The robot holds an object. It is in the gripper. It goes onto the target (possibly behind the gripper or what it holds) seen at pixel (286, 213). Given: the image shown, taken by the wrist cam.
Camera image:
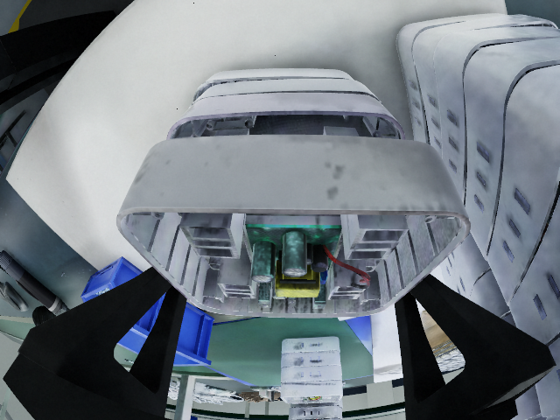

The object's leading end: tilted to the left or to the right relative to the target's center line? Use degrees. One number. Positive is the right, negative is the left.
0
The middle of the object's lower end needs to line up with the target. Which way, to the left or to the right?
left
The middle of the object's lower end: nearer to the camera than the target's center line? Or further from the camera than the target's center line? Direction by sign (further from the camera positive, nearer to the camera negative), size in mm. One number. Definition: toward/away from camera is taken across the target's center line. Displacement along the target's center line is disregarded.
-4.5
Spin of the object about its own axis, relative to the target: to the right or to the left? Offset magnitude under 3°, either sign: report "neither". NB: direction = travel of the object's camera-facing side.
neither
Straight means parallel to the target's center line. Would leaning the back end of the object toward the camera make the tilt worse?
No
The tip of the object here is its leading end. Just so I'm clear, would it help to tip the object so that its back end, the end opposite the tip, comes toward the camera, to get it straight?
Yes
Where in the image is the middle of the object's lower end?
(293, 229)
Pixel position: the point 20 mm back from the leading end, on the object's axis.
(292, 278)
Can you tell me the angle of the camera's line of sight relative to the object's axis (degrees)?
59°
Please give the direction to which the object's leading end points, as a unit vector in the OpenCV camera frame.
[0.04, -0.81, 0.58]
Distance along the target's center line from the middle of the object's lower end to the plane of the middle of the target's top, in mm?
14.6 mm
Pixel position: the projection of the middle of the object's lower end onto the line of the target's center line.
(286, 237)
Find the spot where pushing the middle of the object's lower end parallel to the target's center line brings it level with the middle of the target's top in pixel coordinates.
(293, 205)
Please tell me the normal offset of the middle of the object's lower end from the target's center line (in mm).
5.3 mm
